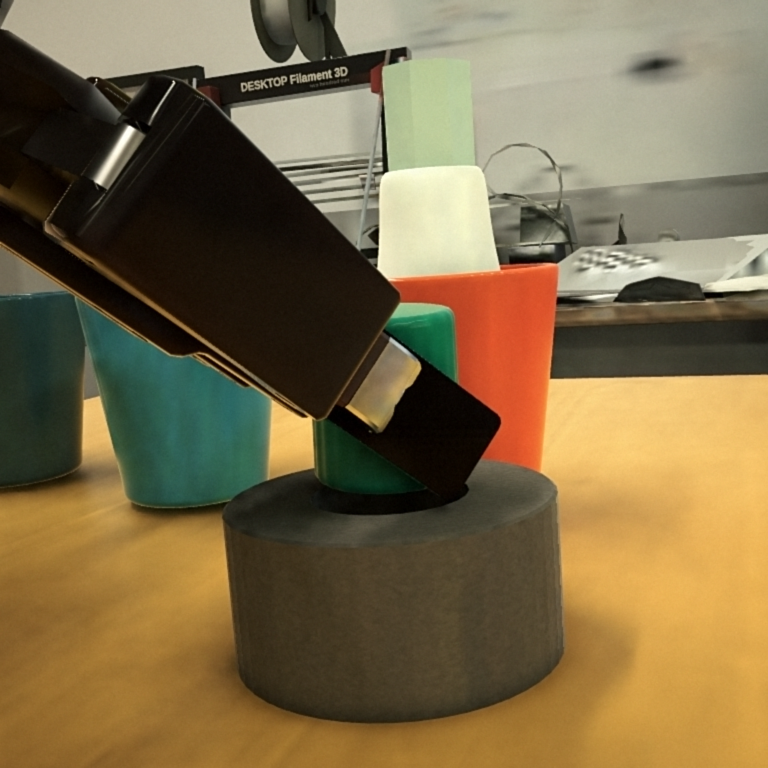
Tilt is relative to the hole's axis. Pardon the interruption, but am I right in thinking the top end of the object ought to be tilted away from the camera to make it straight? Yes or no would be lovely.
Yes
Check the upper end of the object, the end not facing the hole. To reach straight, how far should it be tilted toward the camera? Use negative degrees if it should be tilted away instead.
-3°
